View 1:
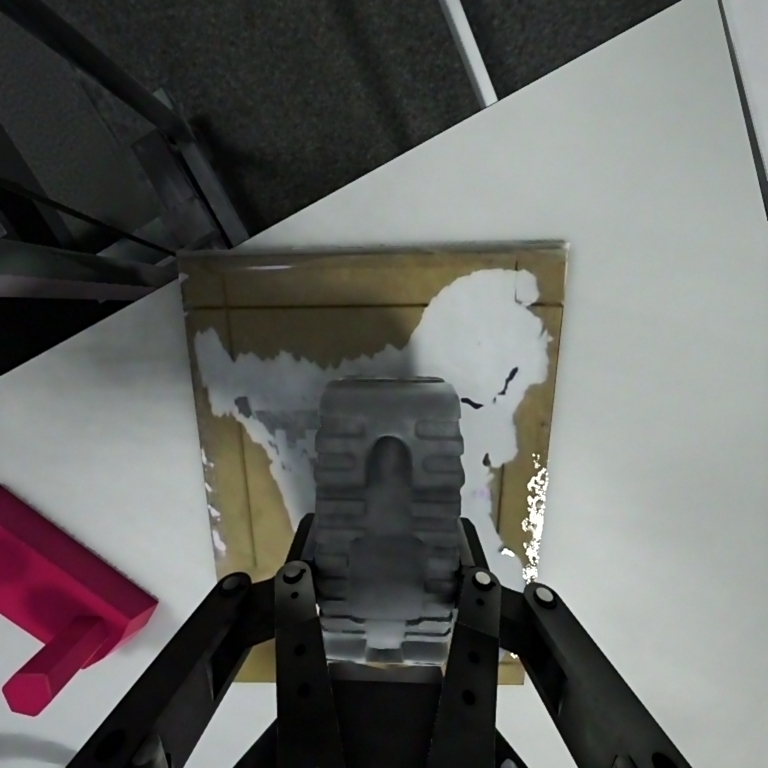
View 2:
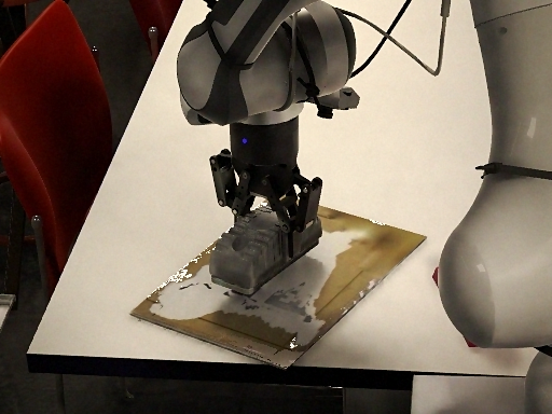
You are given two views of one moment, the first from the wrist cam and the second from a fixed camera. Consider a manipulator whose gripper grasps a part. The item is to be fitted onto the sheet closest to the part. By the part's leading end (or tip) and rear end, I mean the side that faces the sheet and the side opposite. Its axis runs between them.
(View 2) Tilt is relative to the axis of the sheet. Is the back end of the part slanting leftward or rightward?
It slants rightward.
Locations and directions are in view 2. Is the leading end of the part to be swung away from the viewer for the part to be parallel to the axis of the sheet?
Yes
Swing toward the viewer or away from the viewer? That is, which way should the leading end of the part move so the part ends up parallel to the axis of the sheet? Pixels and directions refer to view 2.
Away
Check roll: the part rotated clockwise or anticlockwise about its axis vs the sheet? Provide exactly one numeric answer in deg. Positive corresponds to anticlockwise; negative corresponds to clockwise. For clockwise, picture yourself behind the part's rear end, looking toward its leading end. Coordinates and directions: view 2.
-1
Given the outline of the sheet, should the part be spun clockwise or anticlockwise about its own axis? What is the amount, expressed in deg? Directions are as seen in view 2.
1° anticlockwise
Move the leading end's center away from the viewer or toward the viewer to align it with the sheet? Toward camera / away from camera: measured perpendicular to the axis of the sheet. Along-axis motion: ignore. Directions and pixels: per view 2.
Away
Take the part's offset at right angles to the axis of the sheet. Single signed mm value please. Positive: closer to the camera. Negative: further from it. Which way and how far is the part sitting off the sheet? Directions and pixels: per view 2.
4
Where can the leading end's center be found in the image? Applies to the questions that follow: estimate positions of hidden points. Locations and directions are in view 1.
(389, 498)
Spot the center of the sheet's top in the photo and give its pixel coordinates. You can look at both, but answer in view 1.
(372, 499)
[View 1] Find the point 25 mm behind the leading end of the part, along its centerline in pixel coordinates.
(389, 531)
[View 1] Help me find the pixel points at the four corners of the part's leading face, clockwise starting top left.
(336, 373), (448, 376), (432, 599), (341, 597)
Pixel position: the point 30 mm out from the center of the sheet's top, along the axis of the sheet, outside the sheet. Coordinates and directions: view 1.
(368, 531)
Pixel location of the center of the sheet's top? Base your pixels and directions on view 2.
(281, 273)
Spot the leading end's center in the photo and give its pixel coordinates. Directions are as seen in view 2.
(266, 262)
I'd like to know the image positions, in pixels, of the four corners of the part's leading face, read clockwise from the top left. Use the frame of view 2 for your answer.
(208, 281), (281, 229), (321, 242), (249, 296)
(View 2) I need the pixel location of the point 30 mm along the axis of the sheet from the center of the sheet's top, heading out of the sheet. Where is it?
(279, 251)
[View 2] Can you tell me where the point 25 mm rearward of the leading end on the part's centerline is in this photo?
(265, 242)
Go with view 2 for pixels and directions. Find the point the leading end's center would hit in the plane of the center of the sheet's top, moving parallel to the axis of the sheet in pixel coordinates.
(267, 276)
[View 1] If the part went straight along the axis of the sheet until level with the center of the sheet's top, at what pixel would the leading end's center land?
(389, 480)
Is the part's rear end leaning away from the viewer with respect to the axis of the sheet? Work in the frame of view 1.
Yes
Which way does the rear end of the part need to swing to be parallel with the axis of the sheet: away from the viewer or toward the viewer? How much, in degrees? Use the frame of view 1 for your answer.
4° toward
